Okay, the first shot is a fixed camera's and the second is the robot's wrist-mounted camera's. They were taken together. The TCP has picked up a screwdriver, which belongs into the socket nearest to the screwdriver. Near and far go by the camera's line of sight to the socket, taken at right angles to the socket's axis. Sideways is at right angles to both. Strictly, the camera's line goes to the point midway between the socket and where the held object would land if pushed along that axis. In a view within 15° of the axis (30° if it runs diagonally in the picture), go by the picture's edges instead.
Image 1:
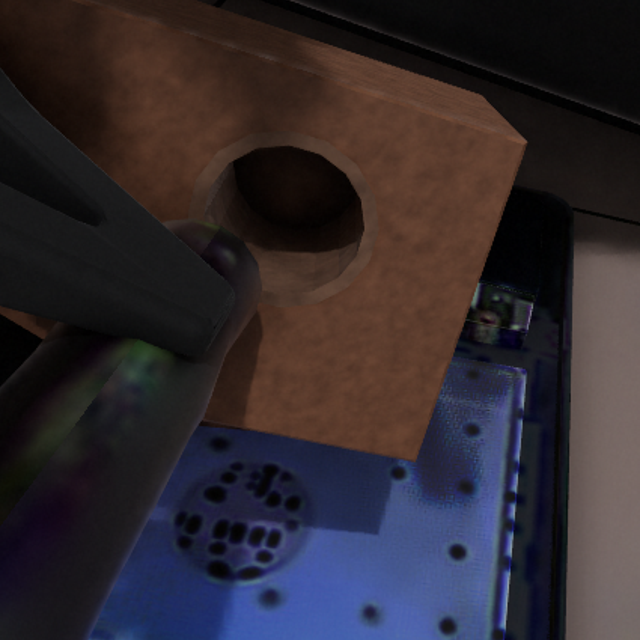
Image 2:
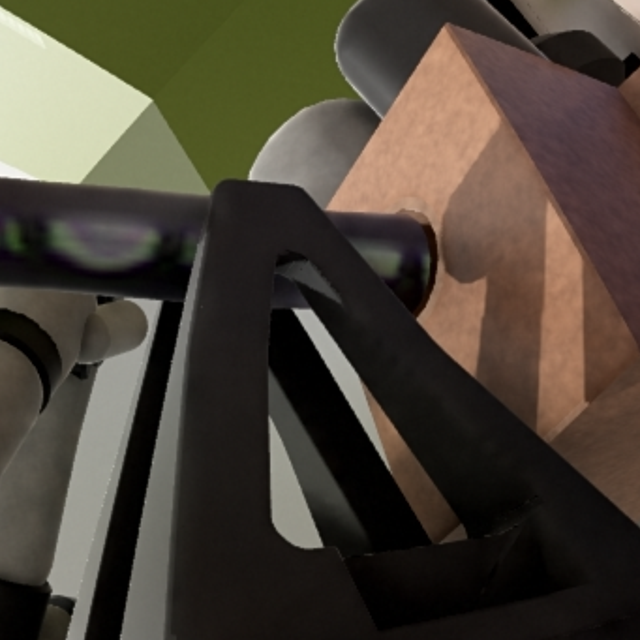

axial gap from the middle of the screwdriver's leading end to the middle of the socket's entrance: 8.2 mm
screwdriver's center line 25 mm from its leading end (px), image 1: [147, 348]
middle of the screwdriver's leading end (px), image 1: [195, 280]
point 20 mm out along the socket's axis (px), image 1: [274, 267]
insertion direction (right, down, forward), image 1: [-0.17, -0.36, 0.92]
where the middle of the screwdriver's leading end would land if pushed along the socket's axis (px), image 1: [205, 260]
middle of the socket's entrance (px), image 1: [285, 222]

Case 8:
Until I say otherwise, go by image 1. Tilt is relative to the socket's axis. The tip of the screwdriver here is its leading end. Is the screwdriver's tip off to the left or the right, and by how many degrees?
The right, 3.1°
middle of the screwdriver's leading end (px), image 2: [404, 268]
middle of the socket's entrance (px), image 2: [400, 268]
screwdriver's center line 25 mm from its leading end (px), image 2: [275, 256]
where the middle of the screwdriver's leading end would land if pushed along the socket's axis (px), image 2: [442, 274]
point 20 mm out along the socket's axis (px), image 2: [308, 252]

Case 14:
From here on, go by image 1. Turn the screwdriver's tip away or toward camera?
toward

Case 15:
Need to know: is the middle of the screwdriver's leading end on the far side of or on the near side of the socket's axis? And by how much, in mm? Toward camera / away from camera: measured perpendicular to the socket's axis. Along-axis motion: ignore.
10.1 mm to the far side

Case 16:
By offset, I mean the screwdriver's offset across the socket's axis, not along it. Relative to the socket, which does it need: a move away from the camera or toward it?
toward

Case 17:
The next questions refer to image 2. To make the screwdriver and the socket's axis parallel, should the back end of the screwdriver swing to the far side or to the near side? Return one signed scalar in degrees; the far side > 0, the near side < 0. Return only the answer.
0.8
